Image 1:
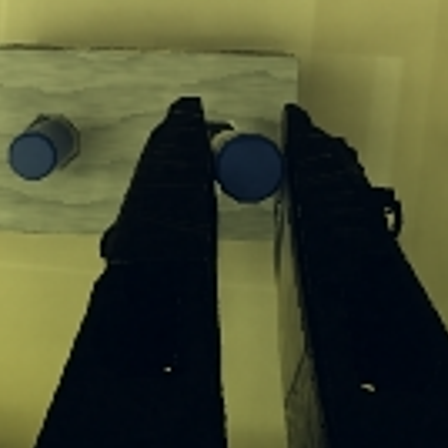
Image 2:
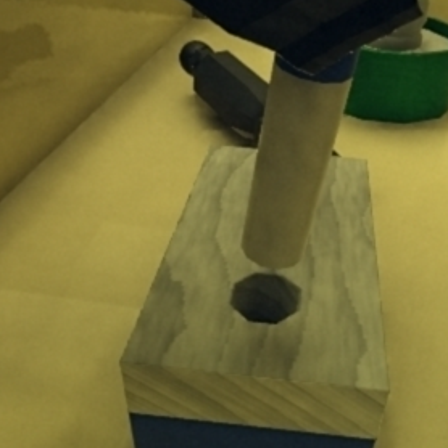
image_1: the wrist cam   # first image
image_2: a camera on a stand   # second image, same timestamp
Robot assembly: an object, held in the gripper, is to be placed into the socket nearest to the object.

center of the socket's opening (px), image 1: [216, 148]
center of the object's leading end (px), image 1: [231, 155]
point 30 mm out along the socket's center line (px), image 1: [217, 177]
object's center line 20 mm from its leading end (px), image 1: [238, 159]
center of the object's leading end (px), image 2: [272, 248]
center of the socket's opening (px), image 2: [265, 296]
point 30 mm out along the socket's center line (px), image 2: [276, 120]
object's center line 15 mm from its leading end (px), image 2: [292, 157]
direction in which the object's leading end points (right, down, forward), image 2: [-0.18, 0.79, 0.58]
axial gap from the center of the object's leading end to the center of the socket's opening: 11.7 mm
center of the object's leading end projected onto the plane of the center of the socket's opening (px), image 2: [268, 308]
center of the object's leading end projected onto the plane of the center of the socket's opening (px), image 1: [229, 145]

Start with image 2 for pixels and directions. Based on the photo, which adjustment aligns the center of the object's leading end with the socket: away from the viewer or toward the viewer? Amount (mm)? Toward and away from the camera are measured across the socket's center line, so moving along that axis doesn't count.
away, 2.6 mm

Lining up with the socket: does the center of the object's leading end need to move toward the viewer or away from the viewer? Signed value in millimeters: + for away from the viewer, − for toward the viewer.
2.6

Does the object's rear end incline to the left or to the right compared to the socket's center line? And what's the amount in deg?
right, 7 degrees

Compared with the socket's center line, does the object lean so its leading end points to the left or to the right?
left

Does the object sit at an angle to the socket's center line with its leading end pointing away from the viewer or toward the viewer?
away

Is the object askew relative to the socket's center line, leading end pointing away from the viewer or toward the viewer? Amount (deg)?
away, 2 degrees
